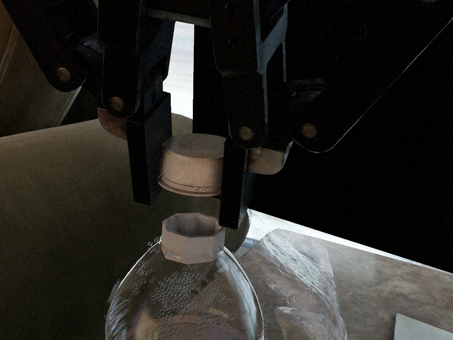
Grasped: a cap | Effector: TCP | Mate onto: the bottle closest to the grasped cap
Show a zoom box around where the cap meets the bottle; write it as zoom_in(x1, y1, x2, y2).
zoom_in(110, 120, 270, 280)
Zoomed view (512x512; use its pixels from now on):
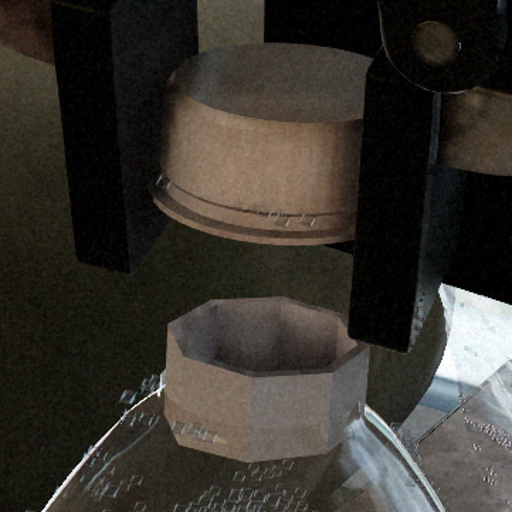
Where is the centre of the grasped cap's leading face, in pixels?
[280, 192]
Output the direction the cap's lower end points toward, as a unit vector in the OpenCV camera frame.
[-0.08, 0.92, 0.38]
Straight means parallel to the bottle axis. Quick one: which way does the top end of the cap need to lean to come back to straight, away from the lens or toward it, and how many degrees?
Away from the lens, 5°
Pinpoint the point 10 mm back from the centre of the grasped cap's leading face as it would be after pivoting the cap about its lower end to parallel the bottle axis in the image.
[286, 109]
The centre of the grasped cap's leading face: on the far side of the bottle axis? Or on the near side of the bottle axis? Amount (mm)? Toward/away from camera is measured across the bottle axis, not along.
near side, 5.1 mm
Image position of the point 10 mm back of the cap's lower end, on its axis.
[285, 111]
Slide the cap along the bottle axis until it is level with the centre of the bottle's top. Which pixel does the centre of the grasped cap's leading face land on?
[270, 352]
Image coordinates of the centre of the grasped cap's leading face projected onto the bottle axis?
[279, 178]
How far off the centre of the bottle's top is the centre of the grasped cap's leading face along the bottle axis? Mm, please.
20.2 mm
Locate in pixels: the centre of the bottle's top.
[269, 334]
